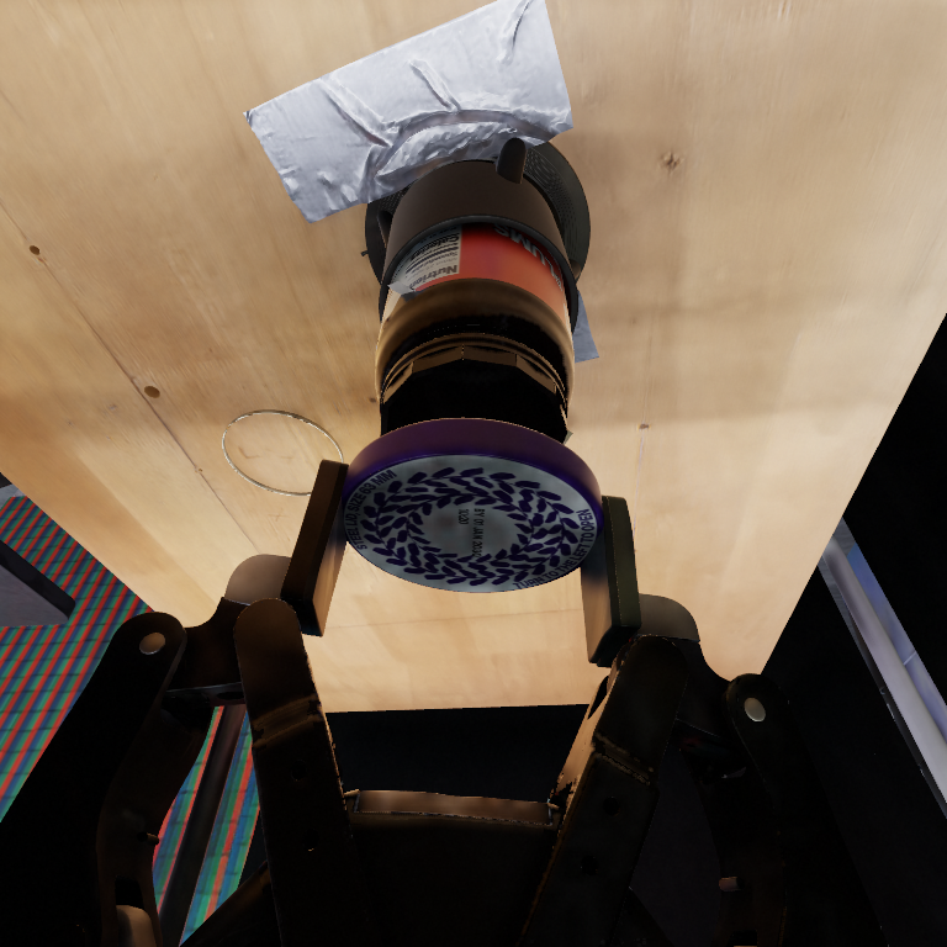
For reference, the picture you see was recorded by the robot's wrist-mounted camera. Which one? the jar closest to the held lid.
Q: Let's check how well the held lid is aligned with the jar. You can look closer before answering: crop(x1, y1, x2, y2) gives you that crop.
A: crop(280, 170, 820, 710)
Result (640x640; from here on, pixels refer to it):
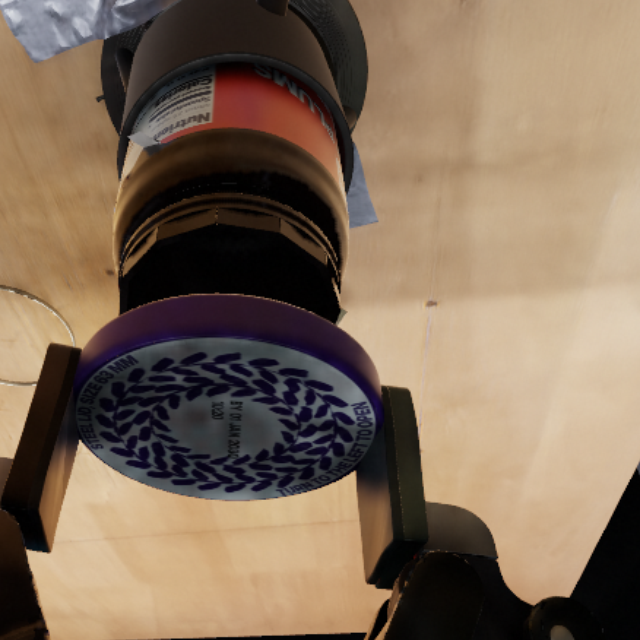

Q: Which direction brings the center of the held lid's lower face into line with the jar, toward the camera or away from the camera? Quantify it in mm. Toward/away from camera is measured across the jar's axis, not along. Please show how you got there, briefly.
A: Leading end at (227, 394), jar at (228, 315)
Gap along the axis ≈ 35.8 mm
Pushed straight on, it lands at (230, 287)
Its miss has a component of 28.4 px toward the camera
Scale that way ≈ 2.84 px/mm
Offset = 28.4 / 2.84 = 10.0 mm
Final answer: 10.0 mm away

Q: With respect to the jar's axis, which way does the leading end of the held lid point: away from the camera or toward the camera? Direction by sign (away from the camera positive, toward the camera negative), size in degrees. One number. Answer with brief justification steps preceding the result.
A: If it were straight, the held lid would be seen about 50° from end-on
It's seen about 56° from end-on
Its back end leans 56 - 50 = 6° away from the camera, so its leading end points toward the camera
Final answer: -6

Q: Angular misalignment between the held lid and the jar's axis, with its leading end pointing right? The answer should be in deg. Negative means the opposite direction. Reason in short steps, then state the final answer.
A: Leading end at (227, 394)
10 mm back along its center line: (224, 433)
If it were straight, that would be at (226, 430)
The difference has a component of 1.6 px left
At about 4.76 px/mm, that's 1.6 / 4.76 = 0.3 mm
Its back end leans asin(0.3 / 10) = 2° that way, so its leading end points right
Final answer: +2

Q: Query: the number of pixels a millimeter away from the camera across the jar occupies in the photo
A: 2.7

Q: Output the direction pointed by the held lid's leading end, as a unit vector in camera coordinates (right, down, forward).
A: [0.06, -0.79, 0.60]
